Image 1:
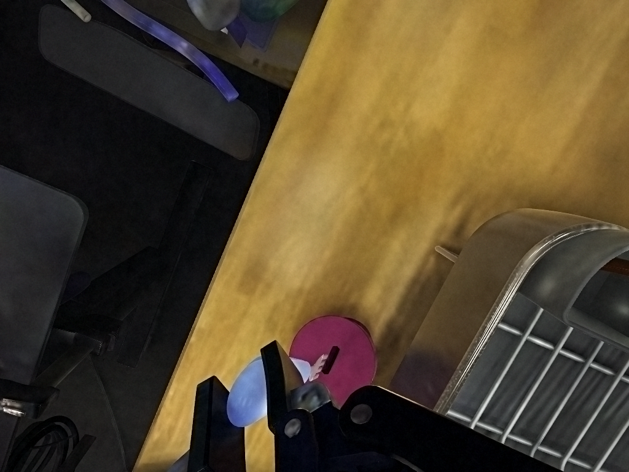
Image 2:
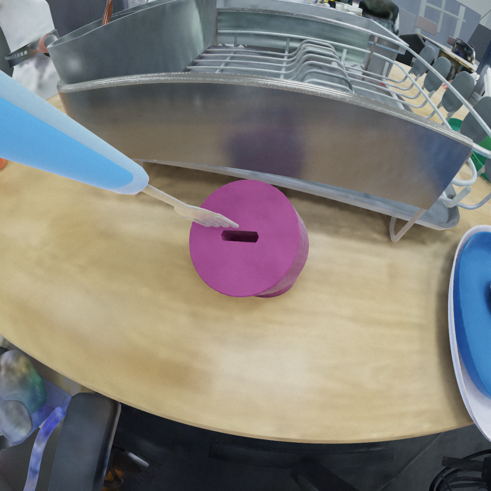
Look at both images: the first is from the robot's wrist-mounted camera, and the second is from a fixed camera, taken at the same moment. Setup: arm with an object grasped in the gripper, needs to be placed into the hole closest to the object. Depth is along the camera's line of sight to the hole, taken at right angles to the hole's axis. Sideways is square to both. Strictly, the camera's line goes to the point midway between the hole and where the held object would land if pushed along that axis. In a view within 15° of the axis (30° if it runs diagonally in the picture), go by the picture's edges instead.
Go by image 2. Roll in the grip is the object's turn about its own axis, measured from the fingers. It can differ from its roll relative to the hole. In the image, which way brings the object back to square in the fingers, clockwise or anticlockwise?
clockwise
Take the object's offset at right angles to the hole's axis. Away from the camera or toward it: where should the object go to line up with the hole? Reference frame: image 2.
Away from it
